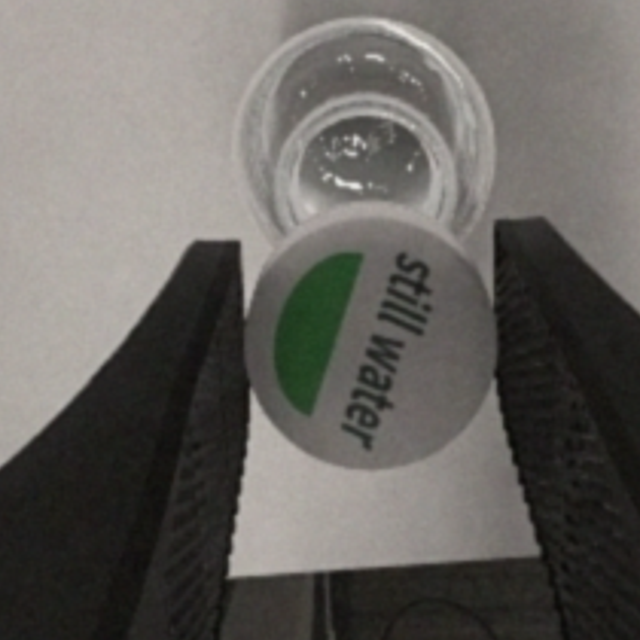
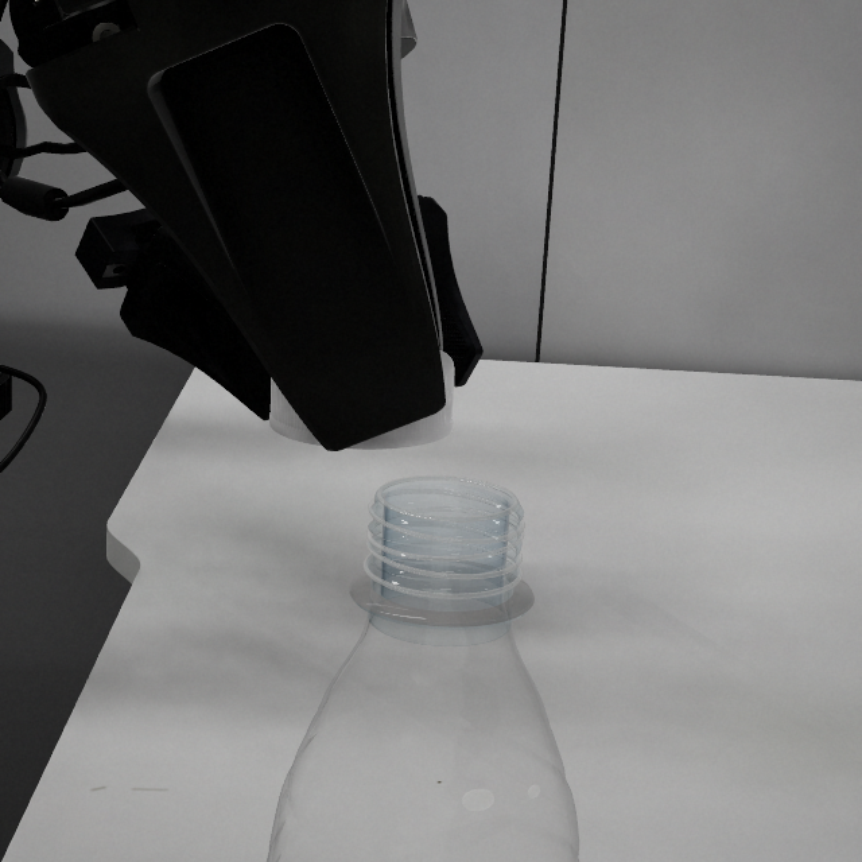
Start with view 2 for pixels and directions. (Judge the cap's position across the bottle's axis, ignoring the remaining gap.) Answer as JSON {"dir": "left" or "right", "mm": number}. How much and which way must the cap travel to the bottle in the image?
{"dir": "right", "mm": 15.4}
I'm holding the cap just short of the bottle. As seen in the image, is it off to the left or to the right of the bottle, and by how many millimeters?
To the left, 15.4 mm
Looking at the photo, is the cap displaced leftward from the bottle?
Yes
